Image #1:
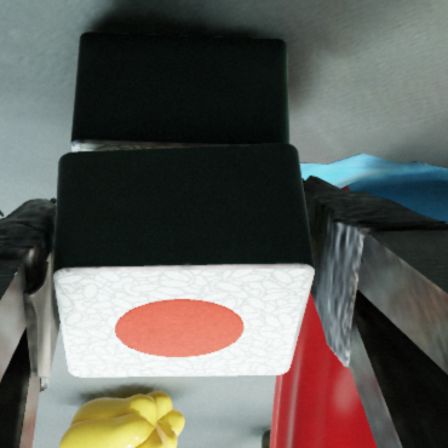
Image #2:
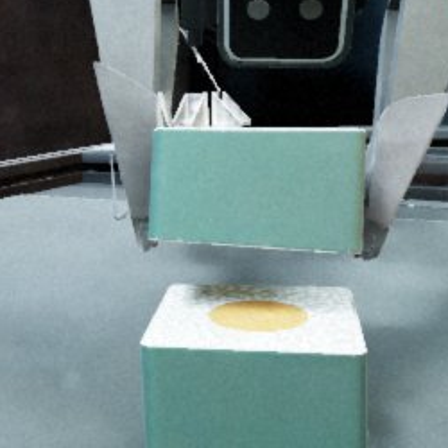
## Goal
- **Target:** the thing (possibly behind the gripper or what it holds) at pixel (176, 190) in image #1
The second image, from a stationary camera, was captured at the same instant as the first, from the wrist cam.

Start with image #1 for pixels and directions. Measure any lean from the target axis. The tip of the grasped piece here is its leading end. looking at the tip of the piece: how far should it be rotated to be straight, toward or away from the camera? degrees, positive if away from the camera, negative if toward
-11°
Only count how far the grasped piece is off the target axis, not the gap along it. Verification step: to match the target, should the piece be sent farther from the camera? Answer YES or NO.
YES
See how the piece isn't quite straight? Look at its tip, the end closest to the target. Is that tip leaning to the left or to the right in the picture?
Left
